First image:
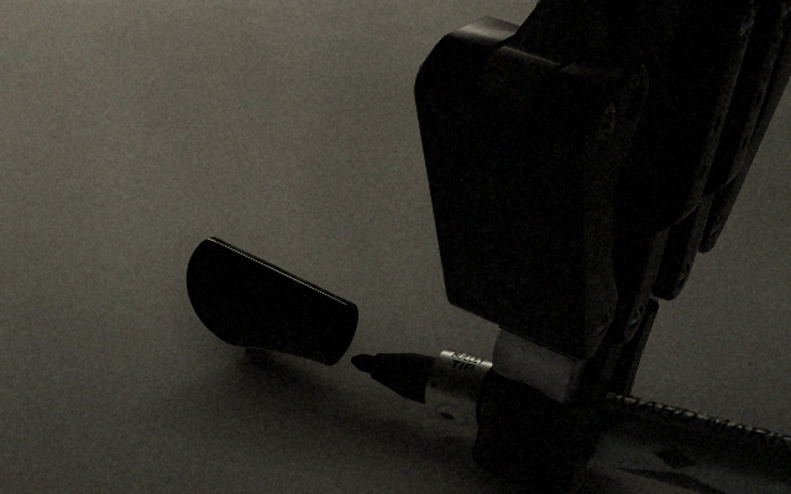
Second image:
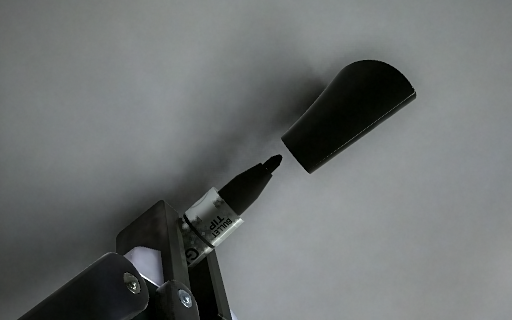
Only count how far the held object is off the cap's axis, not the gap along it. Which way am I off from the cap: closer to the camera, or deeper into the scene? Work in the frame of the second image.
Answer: Deeper into the scene.

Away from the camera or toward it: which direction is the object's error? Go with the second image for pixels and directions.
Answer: Away from the camera.

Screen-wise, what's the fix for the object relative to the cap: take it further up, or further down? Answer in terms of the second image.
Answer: Take it further down on the screen.

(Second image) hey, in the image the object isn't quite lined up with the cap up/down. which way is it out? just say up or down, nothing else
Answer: up

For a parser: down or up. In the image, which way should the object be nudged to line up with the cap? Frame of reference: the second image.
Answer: down

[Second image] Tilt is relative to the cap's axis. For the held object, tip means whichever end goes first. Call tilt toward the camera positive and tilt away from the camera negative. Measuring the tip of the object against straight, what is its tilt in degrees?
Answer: -11°

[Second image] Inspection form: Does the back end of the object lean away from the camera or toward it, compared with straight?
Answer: The back end leans 11° toward the camera.

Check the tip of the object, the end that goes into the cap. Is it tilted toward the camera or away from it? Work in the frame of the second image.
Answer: Away from it

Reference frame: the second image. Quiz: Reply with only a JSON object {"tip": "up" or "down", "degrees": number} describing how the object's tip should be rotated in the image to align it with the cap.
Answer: {"tip": "down", "degrees": 4}

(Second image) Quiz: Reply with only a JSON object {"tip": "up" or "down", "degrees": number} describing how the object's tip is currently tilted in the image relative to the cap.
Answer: {"tip": "up", "degrees": 4}

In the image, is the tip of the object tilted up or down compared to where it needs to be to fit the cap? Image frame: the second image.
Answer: up
